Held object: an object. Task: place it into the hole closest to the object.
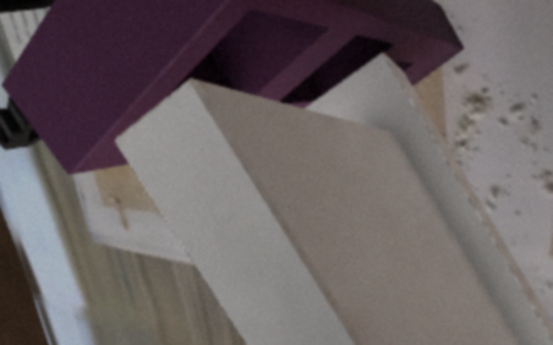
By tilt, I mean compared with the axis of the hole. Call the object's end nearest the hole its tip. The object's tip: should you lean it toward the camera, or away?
toward

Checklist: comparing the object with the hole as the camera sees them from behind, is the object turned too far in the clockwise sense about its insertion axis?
Yes

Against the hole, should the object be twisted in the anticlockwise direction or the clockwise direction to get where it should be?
anticlockwise

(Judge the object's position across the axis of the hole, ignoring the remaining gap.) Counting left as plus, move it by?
2.0 mm
